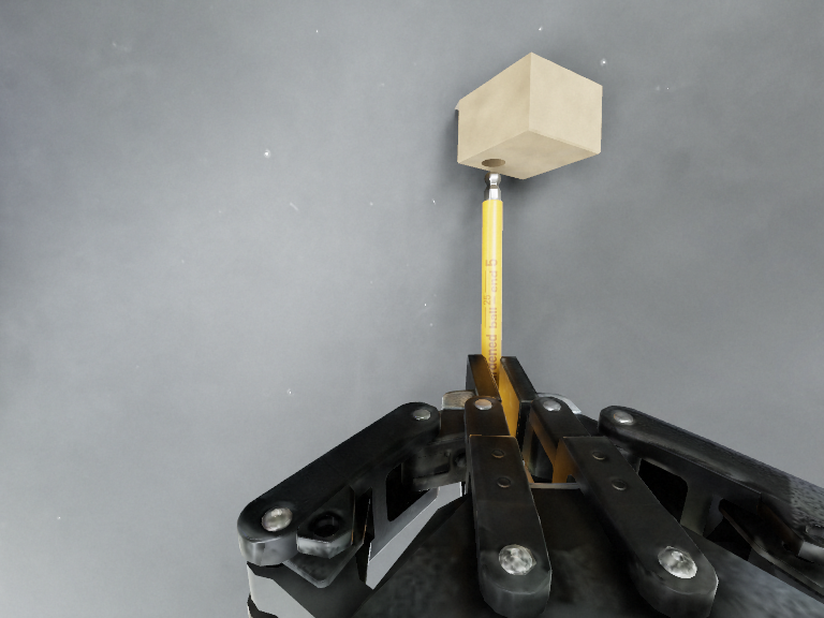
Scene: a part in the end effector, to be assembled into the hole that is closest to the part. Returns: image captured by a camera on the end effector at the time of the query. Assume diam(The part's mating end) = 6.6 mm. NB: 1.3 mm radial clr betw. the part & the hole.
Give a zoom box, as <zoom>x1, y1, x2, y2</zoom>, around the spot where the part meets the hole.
<zoom>420, 130, 540, 250</zoom>
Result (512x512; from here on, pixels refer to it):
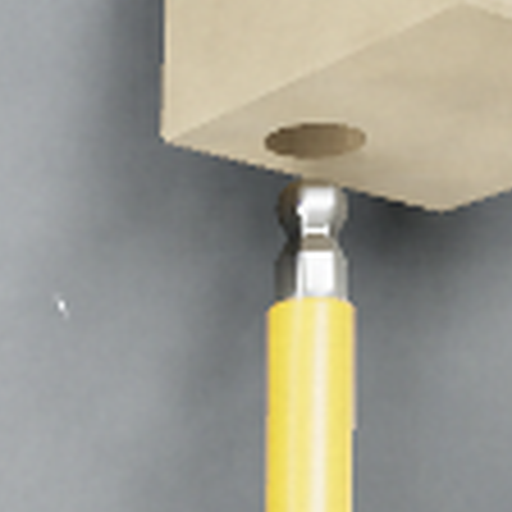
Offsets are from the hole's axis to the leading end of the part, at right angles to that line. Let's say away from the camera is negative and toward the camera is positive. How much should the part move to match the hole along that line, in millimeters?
+5 mm
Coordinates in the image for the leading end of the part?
(311, 185)
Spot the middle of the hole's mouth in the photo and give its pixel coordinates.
(314, 141)
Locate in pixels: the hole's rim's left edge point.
(262, 143)
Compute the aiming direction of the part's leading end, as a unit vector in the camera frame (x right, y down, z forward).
[0.01, -1.00, 0.02]
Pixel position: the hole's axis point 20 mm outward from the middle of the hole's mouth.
(308, 362)
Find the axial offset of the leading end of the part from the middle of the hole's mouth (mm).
2
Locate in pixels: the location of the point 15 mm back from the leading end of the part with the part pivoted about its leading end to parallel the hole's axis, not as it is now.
(307, 346)
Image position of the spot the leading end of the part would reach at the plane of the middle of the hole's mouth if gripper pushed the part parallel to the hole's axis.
(312, 159)
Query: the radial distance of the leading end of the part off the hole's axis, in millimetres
5
